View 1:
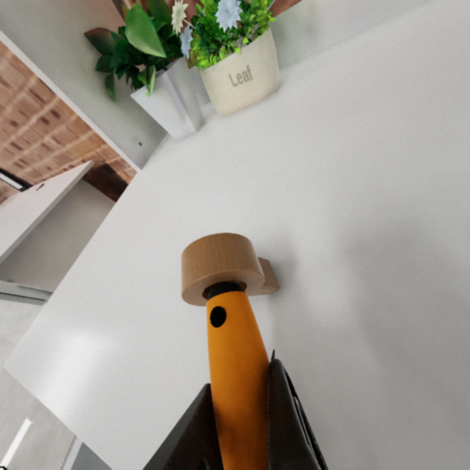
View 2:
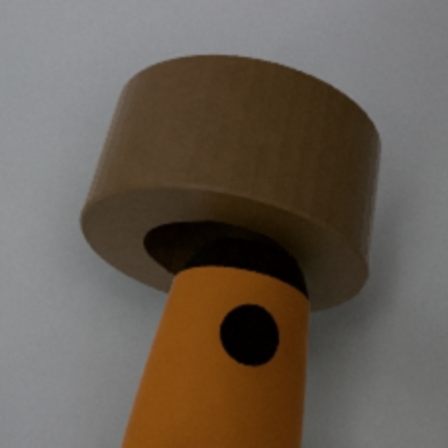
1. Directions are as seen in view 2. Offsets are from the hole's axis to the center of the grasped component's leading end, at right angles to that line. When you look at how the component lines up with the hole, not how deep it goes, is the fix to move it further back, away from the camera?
Yes
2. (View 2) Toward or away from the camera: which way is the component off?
Toward the camera
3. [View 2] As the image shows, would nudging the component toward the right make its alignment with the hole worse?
Yes
